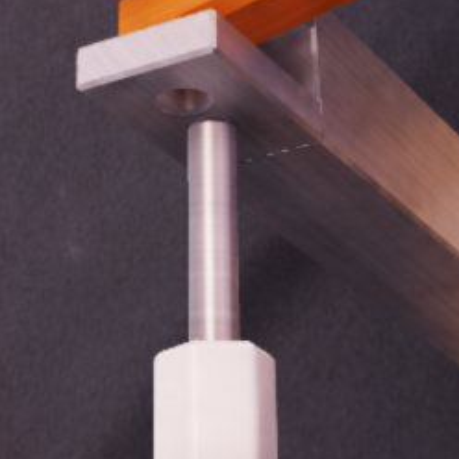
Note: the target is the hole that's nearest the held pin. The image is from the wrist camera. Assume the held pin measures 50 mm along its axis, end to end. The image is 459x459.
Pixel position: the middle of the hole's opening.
(184, 100)
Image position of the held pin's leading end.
(211, 123)
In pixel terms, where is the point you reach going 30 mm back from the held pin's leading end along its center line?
(214, 370)
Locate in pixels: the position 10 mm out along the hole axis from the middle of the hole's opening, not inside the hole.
(184, 176)
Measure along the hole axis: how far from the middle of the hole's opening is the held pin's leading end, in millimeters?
1 mm
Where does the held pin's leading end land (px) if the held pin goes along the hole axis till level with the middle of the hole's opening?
(211, 114)
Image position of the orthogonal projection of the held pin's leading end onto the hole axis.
(184, 109)
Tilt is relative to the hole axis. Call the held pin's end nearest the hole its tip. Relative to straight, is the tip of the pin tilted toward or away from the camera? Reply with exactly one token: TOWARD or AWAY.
TOWARD
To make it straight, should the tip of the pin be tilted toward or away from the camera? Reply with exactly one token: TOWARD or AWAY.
AWAY
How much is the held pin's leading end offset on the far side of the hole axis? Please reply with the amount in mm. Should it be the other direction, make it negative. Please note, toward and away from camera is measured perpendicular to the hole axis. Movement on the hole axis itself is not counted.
4
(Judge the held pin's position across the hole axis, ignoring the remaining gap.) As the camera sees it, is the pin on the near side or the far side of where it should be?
the far side
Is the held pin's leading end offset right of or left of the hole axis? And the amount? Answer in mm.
right, 3 mm
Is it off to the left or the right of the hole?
right
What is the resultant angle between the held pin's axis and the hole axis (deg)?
4.5°
